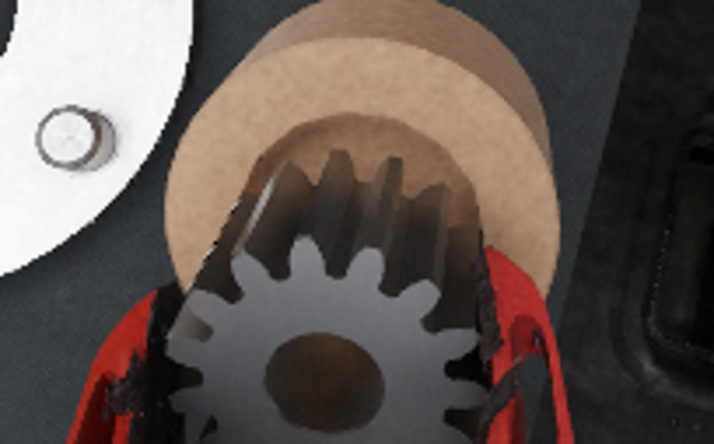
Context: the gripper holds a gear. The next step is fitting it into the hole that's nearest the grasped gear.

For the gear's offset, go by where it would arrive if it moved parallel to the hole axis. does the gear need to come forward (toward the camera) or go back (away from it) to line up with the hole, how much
back, 4.5 mm

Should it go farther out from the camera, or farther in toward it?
Farther out from the camera, 4.5 mm.

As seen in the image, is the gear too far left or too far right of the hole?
Too far right

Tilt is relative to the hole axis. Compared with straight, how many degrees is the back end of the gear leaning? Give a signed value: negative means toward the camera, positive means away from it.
+3°

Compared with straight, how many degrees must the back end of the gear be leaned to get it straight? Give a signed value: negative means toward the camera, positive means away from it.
-3°
